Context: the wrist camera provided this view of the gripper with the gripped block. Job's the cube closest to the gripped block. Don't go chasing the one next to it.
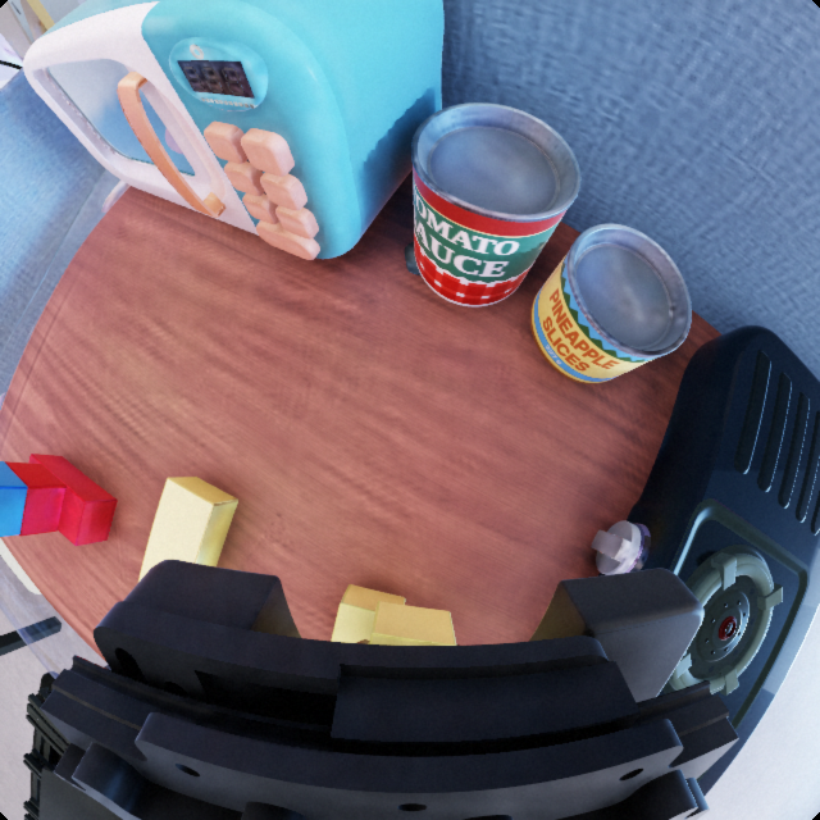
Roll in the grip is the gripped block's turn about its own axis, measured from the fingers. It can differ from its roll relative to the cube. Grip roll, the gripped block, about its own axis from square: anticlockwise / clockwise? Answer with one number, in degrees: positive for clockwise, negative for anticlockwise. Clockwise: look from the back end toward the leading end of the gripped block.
8.1
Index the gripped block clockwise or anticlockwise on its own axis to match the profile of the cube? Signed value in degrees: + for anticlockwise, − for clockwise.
-3.7
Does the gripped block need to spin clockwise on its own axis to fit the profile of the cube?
yes
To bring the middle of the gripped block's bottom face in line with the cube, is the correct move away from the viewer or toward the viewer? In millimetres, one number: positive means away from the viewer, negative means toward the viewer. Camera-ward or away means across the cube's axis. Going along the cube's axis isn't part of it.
7.3
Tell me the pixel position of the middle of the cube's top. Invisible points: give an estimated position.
[365, 639]
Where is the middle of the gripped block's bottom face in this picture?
[407, 634]
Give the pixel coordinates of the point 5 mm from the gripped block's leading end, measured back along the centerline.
[407, 640]
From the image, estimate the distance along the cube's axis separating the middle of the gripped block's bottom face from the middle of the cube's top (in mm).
5.3 mm
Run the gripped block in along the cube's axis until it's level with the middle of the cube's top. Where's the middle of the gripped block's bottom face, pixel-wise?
[407, 630]
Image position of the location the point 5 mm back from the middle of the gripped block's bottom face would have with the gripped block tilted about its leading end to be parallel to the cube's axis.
[407, 639]
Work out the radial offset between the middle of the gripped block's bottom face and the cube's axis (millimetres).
19.3 mm
